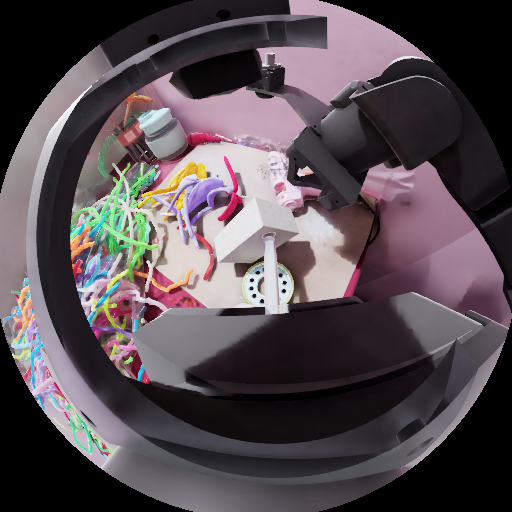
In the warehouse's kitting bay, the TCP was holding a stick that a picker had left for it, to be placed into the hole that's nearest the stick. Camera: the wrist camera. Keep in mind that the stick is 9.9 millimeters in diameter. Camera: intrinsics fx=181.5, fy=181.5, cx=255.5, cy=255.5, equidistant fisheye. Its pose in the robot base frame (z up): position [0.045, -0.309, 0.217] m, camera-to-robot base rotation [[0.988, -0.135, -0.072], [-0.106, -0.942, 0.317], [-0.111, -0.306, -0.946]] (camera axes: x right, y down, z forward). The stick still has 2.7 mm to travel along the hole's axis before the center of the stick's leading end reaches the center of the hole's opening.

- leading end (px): [269, 240]
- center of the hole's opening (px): [268, 235]
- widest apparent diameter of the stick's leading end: 11 px
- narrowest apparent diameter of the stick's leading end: 8 px
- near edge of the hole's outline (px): [268, 232]
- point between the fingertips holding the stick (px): [273, 315]
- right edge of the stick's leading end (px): [274, 239]
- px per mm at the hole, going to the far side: 0.5
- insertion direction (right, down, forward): [-0.23, -0.92, 0.32]
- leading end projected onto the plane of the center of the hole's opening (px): [268, 237]
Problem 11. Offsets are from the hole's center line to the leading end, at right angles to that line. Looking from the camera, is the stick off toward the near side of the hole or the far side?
Far side
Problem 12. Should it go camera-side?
Yes.
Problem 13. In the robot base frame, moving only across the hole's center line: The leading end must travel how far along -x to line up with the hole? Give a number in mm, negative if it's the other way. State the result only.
0
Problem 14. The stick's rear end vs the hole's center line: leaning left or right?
left
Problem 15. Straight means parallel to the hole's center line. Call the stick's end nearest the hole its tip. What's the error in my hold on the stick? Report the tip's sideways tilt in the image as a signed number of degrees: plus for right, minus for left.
8°
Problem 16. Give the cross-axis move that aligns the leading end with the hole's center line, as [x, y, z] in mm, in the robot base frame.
[0.5, 0.1, 3.8]
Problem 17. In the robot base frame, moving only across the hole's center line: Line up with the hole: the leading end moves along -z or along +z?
+z
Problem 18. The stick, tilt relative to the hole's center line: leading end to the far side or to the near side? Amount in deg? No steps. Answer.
far side, 28°
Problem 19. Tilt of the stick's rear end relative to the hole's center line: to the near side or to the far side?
near side
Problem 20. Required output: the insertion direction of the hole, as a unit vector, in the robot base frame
[-0.12, 0.99, 0.00]
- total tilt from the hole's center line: 29°
